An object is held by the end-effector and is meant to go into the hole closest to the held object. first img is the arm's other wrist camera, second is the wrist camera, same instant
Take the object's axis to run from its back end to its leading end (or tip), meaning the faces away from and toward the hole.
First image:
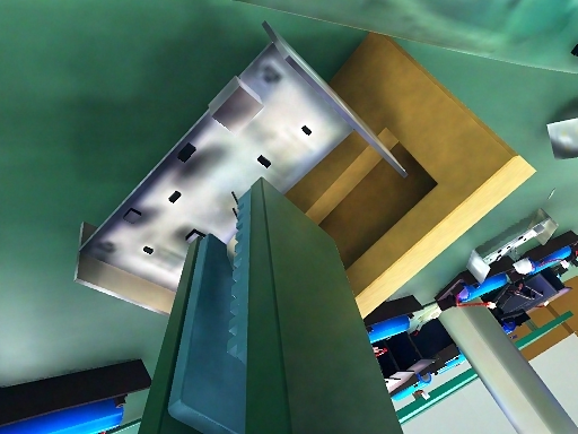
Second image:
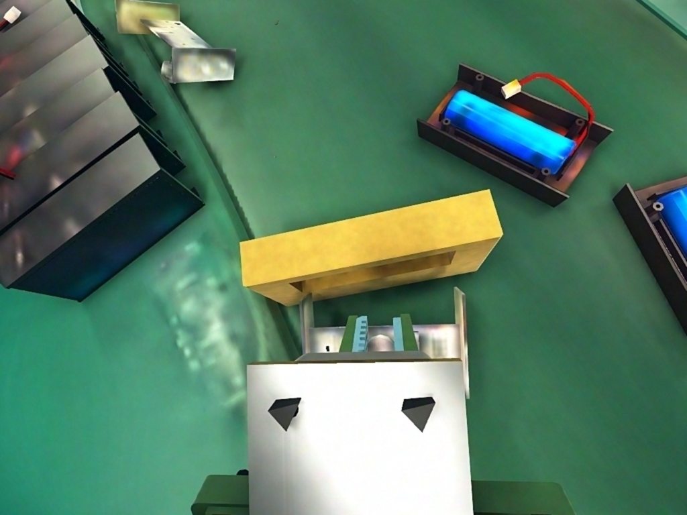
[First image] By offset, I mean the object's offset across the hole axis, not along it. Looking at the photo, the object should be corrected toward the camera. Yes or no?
Yes

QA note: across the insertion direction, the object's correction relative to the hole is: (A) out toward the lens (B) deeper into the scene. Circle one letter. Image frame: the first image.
A

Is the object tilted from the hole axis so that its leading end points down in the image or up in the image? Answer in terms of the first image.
Down

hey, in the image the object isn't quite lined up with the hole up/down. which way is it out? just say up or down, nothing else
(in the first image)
up

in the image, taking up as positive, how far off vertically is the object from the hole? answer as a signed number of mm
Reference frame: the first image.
+1 mm

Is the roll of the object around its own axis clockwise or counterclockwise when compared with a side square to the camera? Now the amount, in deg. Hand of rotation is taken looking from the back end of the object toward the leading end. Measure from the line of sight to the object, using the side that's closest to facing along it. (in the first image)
Clockwise, 25 degrees

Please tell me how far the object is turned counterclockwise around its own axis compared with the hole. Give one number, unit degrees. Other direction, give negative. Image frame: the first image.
0

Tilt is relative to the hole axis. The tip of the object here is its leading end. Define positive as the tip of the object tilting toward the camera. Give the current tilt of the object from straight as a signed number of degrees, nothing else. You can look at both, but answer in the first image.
9

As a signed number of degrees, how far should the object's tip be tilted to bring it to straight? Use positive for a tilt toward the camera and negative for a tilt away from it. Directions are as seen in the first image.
-9°

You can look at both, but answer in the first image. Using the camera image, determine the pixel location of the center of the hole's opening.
(321, 243)

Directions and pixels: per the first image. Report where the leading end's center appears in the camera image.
(294, 236)

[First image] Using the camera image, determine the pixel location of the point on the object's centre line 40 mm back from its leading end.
(179, 162)

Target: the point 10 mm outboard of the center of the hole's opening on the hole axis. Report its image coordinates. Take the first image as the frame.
(301, 241)

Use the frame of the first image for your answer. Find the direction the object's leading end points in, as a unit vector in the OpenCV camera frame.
[0.66, 0.44, 0.61]

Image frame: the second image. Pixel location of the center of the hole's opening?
(372, 273)

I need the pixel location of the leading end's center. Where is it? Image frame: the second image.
(380, 293)

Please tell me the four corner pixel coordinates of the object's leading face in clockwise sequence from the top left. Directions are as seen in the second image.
(298, 300), (309, 292), (456, 286), (465, 294)

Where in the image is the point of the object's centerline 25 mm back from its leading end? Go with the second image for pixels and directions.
(383, 348)

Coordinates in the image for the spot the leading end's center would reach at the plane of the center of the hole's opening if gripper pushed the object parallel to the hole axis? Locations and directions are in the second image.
(376, 274)

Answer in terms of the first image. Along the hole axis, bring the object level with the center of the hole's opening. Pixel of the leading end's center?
(312, 238)
